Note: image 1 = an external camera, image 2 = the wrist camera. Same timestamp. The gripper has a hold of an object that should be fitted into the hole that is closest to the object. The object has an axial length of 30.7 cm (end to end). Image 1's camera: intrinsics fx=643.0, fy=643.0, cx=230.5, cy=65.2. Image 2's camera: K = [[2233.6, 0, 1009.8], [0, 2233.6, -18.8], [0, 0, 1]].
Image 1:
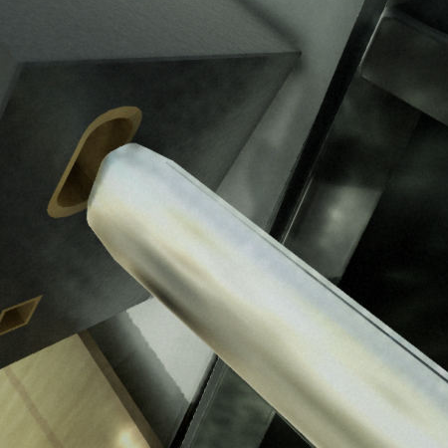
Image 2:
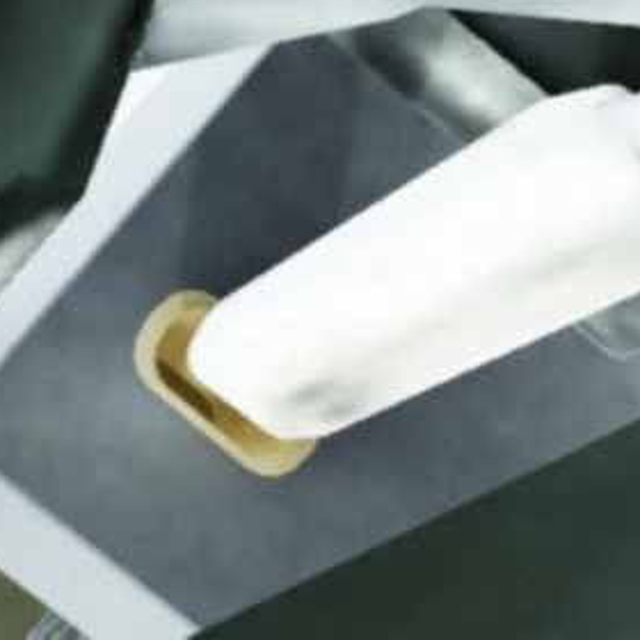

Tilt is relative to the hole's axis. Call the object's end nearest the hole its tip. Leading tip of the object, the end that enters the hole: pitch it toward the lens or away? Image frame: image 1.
Toward the lens
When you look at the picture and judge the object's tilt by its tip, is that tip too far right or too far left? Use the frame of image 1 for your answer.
The tip is too far left.
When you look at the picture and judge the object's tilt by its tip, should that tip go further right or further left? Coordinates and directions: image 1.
The tip should go further right.
